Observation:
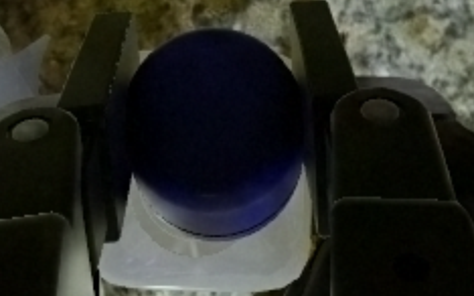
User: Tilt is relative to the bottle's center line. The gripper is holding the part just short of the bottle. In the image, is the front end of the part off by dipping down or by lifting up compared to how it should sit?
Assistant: down
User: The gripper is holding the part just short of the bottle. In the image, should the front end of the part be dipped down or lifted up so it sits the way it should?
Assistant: up
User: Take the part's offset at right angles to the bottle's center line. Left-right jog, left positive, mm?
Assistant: 4.3 mm
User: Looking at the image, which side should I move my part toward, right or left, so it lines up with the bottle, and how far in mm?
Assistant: Left, 4.3 mm
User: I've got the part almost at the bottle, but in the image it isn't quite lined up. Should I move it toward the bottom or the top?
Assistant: bottom
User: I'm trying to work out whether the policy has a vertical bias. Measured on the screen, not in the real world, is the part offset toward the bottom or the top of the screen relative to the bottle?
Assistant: Top
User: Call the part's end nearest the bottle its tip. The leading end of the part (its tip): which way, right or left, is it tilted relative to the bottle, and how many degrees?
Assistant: Right, 4°
